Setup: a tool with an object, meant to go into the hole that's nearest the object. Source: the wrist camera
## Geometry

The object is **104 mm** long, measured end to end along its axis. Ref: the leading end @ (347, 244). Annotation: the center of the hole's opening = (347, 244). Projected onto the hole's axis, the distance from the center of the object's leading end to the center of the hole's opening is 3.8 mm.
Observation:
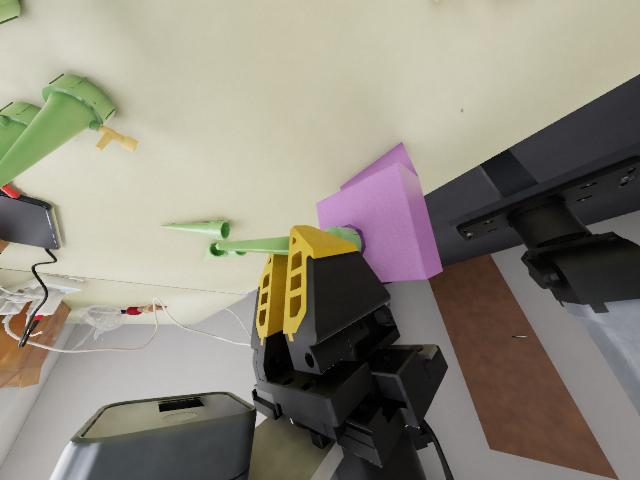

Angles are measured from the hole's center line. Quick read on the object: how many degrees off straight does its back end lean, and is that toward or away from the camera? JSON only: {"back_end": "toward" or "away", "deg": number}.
{"back_end": "away", "deg": 6}
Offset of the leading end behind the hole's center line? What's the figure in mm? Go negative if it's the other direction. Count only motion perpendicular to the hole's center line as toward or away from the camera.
-2.8
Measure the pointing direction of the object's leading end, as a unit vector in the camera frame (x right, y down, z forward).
[0.77, 0.01, 0.64]
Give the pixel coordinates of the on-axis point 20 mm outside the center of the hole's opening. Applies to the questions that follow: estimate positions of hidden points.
(333, 244)
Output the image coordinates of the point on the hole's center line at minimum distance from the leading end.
(345, 244)
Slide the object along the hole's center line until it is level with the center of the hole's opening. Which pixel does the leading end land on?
(350, 244)
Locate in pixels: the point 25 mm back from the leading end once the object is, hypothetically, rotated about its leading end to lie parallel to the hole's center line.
(329, 245)
